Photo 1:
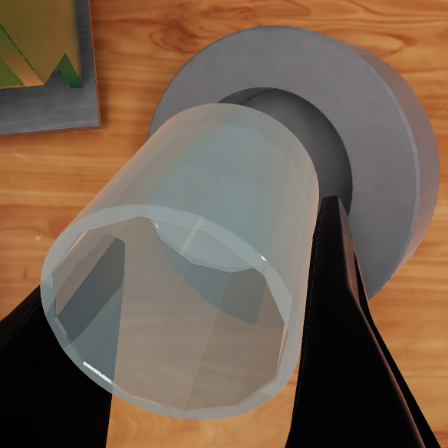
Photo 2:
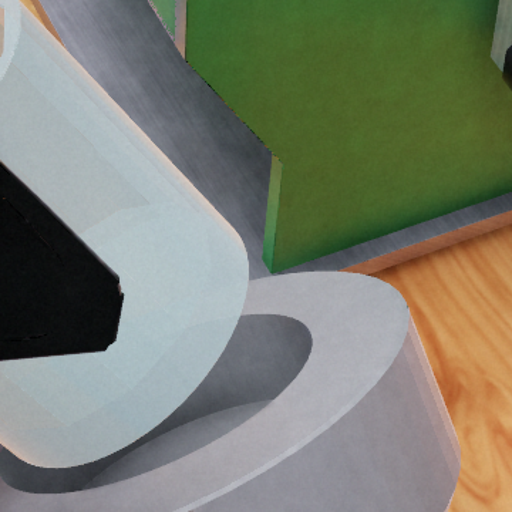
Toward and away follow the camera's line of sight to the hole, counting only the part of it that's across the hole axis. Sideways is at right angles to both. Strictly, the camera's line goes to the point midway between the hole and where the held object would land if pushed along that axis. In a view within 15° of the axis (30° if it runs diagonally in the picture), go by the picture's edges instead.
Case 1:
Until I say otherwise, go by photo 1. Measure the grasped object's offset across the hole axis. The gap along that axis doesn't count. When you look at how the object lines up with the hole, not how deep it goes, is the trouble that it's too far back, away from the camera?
Yes
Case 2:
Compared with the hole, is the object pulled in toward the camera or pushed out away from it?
Pushed out
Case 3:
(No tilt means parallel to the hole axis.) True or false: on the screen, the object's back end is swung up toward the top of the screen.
False
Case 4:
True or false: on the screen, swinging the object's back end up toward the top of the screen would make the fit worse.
False
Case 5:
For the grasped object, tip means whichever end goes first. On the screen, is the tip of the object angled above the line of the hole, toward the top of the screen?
Yes
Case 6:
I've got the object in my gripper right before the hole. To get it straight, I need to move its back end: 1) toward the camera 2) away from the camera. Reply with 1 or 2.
2
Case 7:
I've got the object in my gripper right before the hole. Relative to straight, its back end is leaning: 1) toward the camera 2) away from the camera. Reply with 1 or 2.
1
